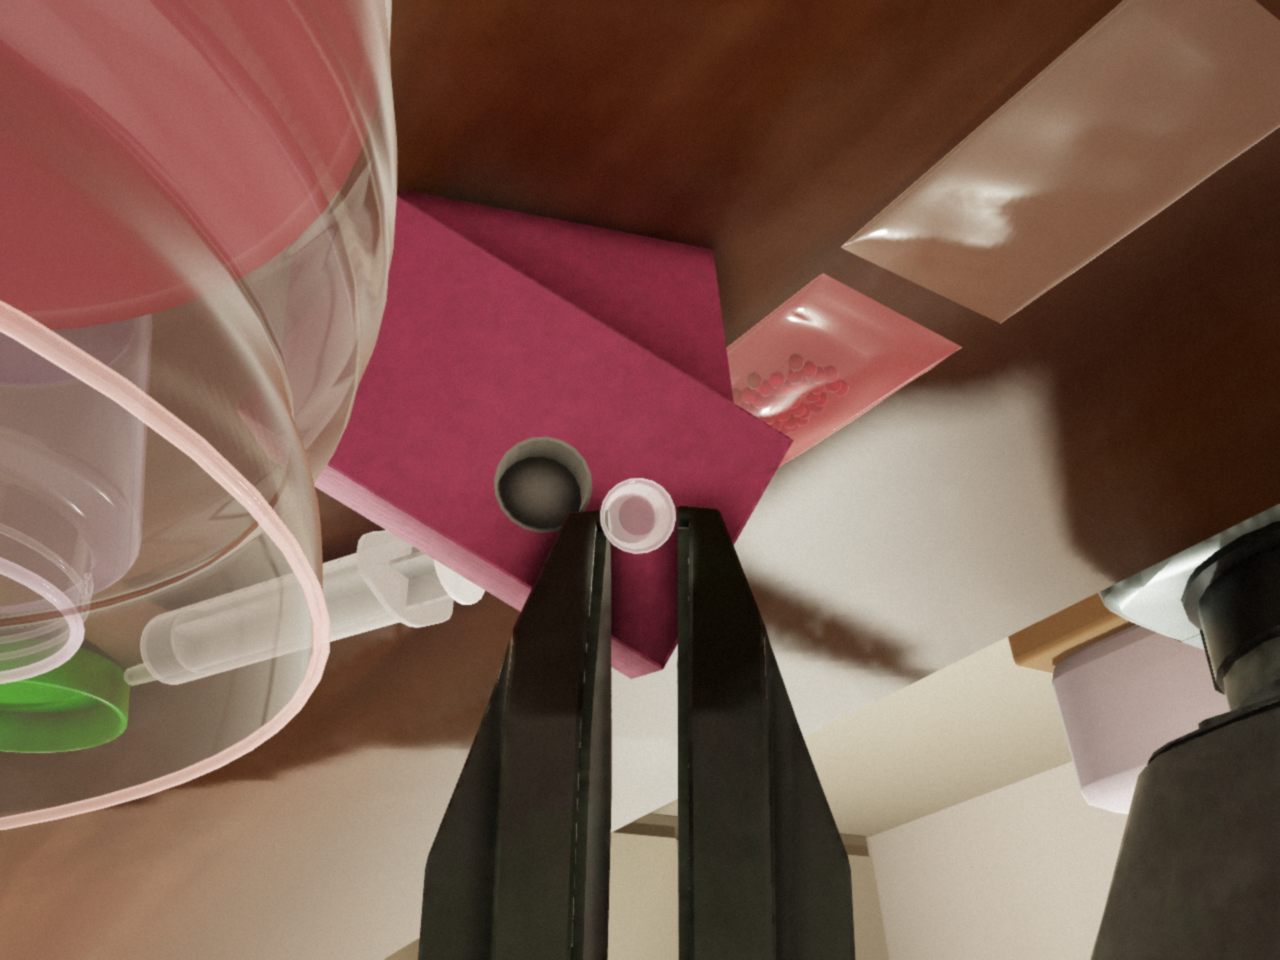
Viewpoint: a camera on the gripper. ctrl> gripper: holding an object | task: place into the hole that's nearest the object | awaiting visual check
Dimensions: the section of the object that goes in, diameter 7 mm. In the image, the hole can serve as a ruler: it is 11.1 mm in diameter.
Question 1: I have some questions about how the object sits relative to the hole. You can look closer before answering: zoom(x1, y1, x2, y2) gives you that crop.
zoom(390, 310, 760, 680)
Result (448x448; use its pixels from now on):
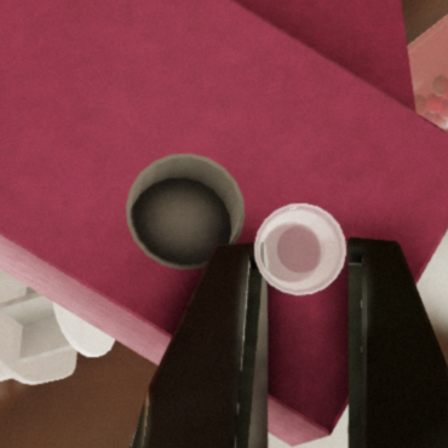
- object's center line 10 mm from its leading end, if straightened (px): (306, 233)
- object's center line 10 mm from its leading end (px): (297, 250)
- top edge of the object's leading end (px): (291, 221)
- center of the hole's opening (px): (185, 210)

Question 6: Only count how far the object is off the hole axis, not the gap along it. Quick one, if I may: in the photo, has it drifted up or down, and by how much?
Down, 4.3 mm

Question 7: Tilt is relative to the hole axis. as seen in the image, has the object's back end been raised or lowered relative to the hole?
it's been lowered.

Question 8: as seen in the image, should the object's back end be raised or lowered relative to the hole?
it should be raised.
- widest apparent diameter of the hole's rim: 111 px
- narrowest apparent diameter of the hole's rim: 107 px
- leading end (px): (291, 252)

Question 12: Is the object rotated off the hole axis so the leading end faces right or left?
right

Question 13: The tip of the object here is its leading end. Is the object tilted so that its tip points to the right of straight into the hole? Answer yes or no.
yes
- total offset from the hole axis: 11.4 mm
